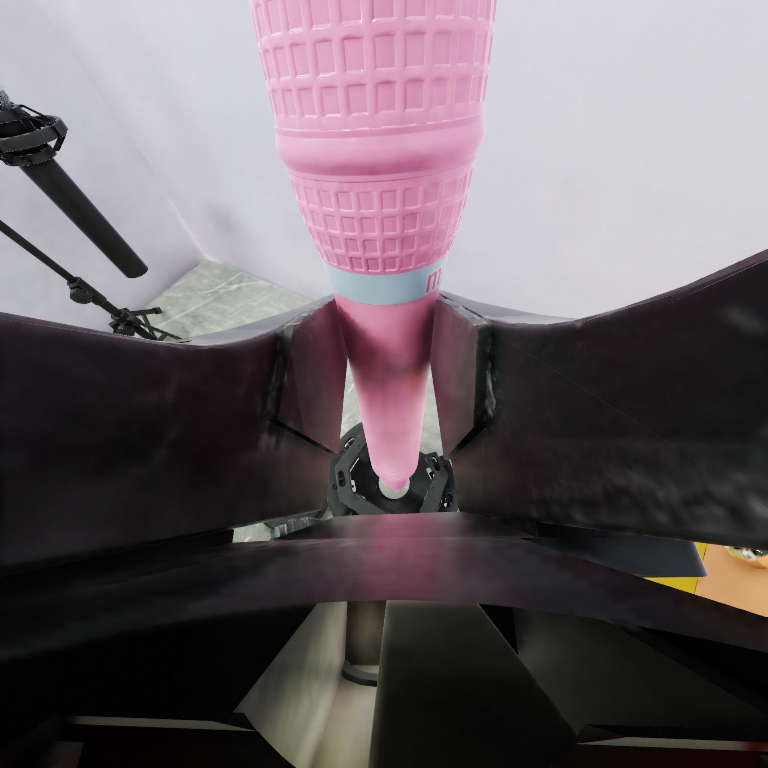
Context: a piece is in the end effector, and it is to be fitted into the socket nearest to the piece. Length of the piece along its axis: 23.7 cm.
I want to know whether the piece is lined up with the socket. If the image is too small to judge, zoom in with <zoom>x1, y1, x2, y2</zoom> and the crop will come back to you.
<zoom>330, 420, 430, 520</zoom>
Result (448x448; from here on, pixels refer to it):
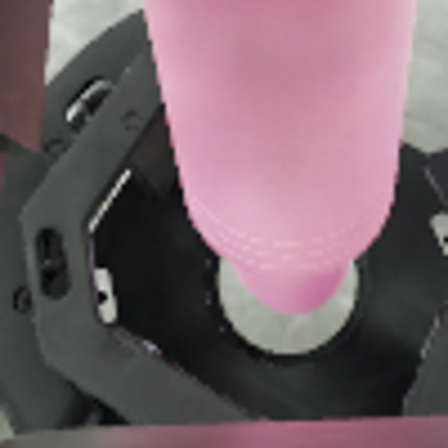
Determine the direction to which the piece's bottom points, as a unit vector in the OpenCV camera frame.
[0.05, 0.66, 0.75]
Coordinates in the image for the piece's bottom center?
[292, 269]
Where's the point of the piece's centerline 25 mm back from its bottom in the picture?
[290, 207]
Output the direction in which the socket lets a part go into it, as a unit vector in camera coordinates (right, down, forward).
[0.05, 0.46, 0.88]
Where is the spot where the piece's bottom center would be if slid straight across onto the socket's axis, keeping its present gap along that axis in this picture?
[281, 254]
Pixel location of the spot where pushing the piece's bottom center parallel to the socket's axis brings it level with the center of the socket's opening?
[295, 291]
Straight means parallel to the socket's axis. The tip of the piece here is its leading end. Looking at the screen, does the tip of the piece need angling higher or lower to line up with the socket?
Higher
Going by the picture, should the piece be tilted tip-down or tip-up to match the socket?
tip-up
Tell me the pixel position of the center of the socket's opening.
[284, 277]
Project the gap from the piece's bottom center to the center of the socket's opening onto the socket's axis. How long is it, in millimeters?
Unclear when looking along the axis: roughly 13 to 39 mm. A look from the side would settle it.
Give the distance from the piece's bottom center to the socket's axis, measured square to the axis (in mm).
3.3
